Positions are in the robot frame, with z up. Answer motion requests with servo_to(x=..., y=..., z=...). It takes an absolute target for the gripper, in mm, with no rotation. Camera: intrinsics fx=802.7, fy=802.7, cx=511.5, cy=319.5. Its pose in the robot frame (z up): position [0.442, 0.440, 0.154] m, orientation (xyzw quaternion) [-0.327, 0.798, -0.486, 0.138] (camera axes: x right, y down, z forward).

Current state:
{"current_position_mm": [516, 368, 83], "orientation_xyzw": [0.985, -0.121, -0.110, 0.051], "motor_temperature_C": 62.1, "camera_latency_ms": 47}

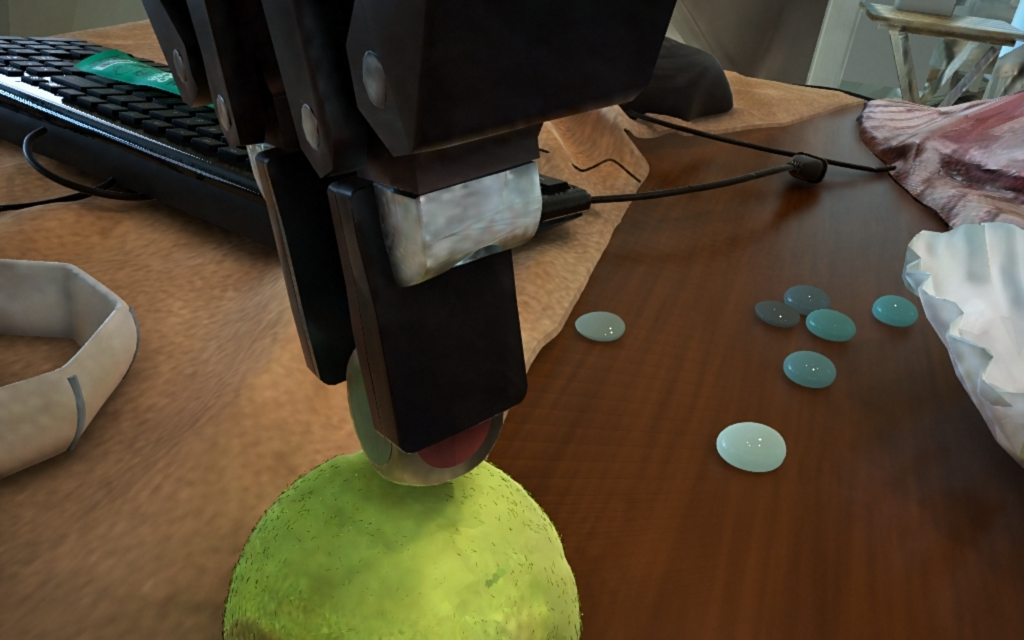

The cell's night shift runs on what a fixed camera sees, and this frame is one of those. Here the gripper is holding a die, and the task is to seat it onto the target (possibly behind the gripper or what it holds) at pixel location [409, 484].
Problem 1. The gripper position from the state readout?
[516, 368, 83]
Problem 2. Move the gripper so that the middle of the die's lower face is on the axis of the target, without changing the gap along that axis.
servo_to(x=517, y=370, z=83)
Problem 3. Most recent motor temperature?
62.1 C
